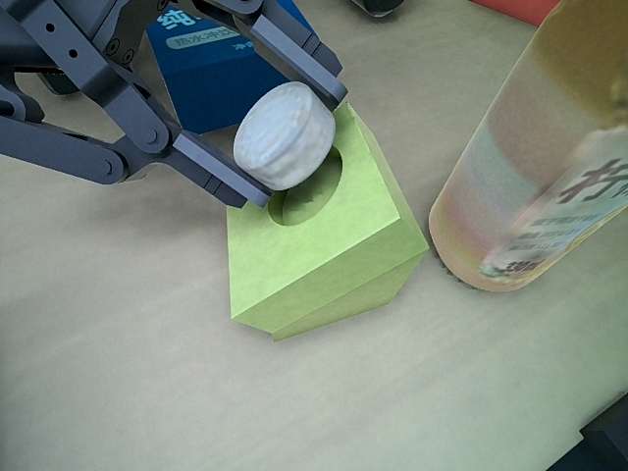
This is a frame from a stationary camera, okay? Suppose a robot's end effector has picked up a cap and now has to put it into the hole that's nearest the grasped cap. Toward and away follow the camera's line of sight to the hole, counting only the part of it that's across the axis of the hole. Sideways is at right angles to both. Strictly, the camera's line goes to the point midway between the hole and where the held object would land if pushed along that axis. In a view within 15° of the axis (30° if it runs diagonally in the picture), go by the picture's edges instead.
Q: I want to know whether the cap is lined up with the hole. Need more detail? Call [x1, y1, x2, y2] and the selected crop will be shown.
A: [220, 50, 420, 250]
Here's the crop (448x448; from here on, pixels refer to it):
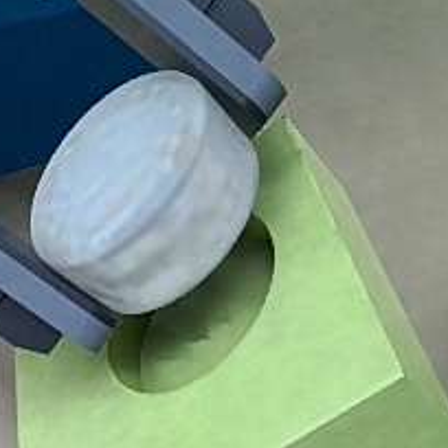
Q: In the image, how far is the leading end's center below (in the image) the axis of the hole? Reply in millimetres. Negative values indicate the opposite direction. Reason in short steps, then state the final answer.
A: Leading end at [171, 221], hole at [185, 297]
Gap along the axis ≈ 11.6 mm
Pushed straight in, it lands at [210, 257]
Its miss has a component of 47.0 px up in the image
Scale that way ≈ 5.34 px/mm
Offset = 47.0 / 5.34 = 8.8 mm
Final answer: -8.8
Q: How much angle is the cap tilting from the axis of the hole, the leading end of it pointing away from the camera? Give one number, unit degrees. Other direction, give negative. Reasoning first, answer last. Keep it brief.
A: If it were straight, the cap would be seen about 58° from end-on
It's seen about 57° from end-on
Its back end leans 58 - 57 = 1° closer to the camera, so its leading end points farther from the camera
Final answer: 1
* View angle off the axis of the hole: 54°
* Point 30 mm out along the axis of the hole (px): [70, 202]
